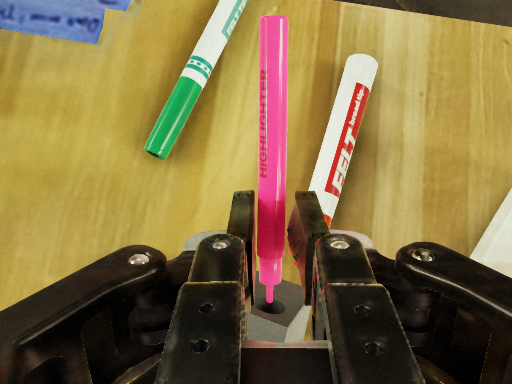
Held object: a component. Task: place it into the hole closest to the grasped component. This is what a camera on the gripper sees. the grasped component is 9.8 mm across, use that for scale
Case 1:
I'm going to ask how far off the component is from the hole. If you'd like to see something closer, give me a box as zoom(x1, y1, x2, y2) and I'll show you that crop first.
zoom(210, 210, 350, 350)
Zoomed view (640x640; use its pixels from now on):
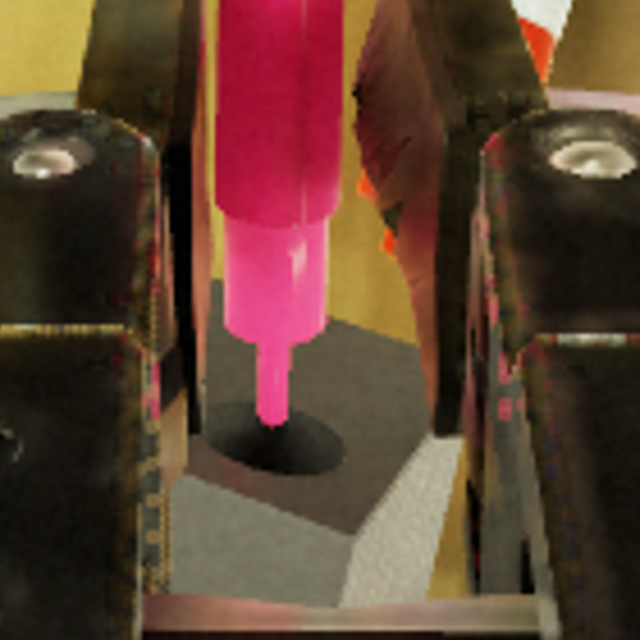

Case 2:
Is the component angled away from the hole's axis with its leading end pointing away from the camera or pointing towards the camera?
away

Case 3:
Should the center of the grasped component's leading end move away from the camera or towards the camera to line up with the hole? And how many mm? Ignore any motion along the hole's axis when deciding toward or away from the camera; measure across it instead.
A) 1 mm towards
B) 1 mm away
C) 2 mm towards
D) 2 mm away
D

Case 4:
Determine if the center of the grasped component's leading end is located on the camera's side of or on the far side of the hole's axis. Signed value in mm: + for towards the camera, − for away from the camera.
2

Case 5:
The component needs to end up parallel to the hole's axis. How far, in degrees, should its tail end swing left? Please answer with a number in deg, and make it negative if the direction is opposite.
-9.7

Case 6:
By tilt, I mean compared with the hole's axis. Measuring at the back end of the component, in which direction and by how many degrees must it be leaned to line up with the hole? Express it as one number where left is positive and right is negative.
-9.7°

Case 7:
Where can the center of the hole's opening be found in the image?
[271, 437]

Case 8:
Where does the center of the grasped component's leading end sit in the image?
[273, 423]

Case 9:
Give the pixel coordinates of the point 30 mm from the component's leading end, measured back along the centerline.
[278, 80]

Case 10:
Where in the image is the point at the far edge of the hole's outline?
[278, 404]

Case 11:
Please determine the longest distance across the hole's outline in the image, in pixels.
153 px

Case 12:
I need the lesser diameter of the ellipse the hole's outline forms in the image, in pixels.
67 px

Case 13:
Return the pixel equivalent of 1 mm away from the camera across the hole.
5.4

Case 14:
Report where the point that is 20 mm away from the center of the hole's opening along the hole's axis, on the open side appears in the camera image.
[320, 210]

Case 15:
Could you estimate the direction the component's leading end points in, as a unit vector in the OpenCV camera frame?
[0.00, 0.95, 0.30]

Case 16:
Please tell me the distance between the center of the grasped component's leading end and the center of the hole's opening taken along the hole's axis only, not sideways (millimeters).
2 mm

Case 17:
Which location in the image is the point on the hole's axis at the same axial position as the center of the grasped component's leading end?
[277, 411]

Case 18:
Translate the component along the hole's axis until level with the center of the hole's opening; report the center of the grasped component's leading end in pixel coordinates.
[267, 449]

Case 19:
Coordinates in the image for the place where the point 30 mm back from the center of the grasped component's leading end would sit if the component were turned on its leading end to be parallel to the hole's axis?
[348, 72]
